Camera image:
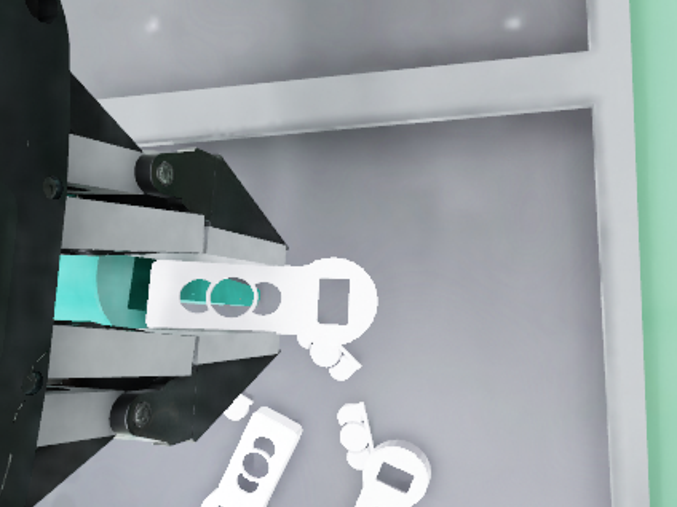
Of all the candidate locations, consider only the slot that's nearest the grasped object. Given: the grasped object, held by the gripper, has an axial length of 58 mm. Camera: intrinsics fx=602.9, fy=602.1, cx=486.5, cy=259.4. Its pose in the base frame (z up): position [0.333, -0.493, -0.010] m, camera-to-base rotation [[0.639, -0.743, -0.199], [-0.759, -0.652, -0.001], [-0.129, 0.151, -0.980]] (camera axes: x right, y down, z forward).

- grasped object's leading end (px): [152, 295]
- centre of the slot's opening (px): [143, 274]
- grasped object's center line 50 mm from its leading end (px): [347, 302]
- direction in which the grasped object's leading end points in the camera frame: [-0.96, -0.06, -0.26]
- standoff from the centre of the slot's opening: 3.2 mm
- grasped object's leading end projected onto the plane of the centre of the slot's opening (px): [141, 294]
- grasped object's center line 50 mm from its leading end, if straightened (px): [335, 303]

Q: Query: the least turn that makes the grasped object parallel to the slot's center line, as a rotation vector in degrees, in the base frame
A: [-17, -14, 5]

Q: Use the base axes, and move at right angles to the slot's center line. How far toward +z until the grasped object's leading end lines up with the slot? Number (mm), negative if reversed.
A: -1.5

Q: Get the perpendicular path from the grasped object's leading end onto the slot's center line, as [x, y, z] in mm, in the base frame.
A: [4.0, 3.3, -1.5]

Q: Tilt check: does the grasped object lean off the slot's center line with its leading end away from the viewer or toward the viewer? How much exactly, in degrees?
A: toward, 22°
